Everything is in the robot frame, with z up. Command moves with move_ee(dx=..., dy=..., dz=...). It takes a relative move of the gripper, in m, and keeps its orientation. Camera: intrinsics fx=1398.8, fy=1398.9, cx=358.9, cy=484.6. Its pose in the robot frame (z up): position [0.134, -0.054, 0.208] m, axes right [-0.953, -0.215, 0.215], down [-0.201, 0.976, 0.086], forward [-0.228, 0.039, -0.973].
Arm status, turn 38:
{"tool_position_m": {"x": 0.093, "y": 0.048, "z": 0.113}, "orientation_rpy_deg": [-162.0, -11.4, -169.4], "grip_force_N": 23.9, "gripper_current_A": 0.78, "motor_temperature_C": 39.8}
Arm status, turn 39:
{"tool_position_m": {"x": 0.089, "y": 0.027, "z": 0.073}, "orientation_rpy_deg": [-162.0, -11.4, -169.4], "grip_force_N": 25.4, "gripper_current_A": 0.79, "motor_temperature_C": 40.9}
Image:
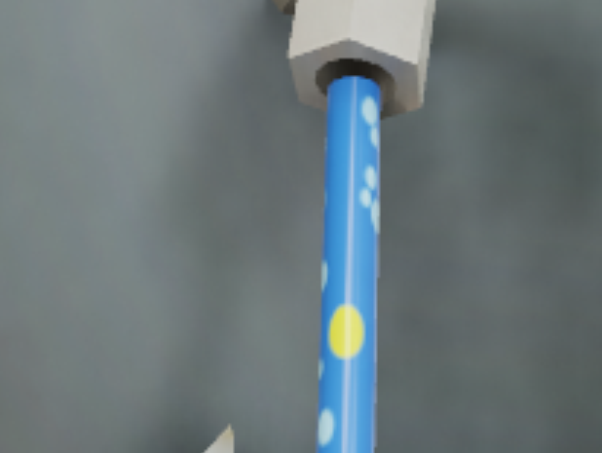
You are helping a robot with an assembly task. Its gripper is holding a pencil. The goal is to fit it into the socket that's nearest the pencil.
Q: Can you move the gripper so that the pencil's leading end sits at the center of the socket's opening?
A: move_ee(dx=0.000, dy=-0.001, dz=0.000)
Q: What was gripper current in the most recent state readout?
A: 0.79 A
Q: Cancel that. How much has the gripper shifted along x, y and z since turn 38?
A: {"x": -0.004, "y": -0.021, "z": -0.040}
